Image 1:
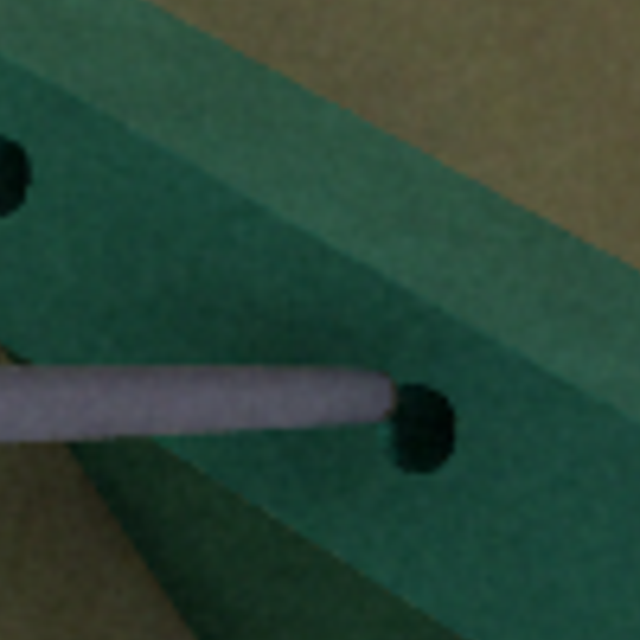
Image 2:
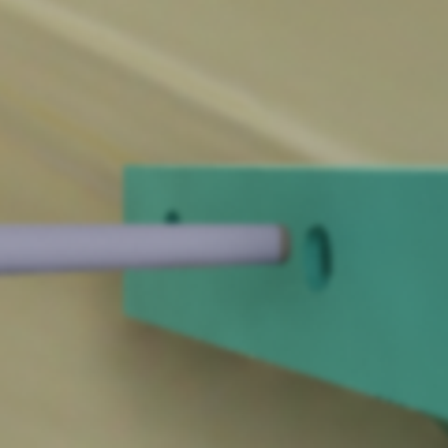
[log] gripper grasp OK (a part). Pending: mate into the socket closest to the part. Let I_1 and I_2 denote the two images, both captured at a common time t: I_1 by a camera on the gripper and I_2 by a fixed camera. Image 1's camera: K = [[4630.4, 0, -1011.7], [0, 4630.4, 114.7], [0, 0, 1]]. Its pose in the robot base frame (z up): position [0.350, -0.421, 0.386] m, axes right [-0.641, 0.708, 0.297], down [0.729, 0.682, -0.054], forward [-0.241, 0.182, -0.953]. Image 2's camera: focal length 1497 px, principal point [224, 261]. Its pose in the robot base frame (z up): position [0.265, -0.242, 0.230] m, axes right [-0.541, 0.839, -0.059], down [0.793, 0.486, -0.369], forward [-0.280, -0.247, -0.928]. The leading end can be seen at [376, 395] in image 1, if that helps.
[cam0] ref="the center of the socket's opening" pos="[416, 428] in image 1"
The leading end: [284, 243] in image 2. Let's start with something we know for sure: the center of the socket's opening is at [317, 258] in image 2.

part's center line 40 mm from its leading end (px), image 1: [37, 403]
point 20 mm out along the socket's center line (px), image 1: [254, 433]
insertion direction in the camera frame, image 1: [0.77, 0.03, 0.64]
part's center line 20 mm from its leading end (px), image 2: [89, 248]
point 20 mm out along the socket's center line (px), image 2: [120, 263]
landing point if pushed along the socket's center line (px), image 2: [305, 243]
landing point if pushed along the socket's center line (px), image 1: [394, 395]

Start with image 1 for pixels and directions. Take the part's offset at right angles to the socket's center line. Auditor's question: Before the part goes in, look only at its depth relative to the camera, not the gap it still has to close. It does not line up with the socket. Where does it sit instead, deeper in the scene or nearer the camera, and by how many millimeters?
Deeper in the scene, 2 mm

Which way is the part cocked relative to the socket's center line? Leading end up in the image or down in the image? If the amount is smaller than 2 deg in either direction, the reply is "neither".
neither

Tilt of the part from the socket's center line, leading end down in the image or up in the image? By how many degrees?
0 deg

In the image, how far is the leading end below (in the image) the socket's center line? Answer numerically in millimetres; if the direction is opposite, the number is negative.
-2

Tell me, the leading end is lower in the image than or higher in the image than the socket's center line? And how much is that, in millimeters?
higher, 2 mm

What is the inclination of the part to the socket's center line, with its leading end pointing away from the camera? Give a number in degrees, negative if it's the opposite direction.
0

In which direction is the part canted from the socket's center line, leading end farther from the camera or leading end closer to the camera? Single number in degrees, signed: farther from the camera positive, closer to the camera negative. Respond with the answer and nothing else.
0
